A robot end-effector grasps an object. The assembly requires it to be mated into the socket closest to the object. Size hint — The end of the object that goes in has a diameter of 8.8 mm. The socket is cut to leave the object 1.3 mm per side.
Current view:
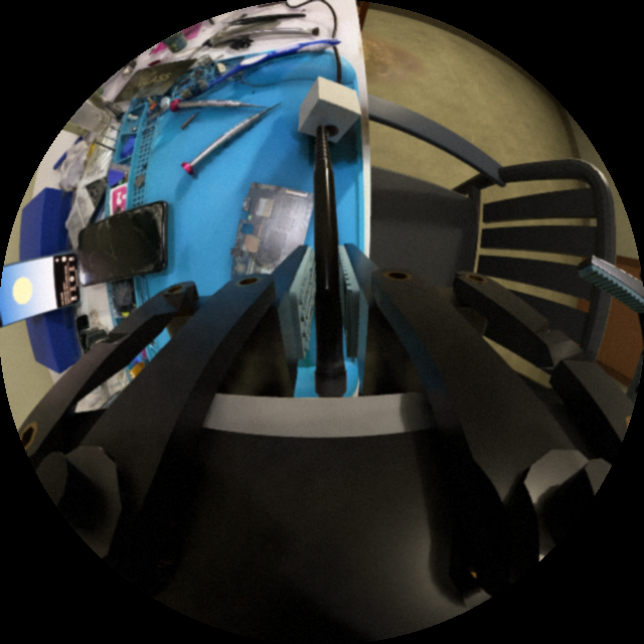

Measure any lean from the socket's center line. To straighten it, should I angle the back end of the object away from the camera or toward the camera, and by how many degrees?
Toward the camera, 2 degrees
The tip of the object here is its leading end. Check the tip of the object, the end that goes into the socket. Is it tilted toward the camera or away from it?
Toward the camera
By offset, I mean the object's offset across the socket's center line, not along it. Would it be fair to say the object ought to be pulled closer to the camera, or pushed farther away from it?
pushed
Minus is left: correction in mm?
6.0 mm
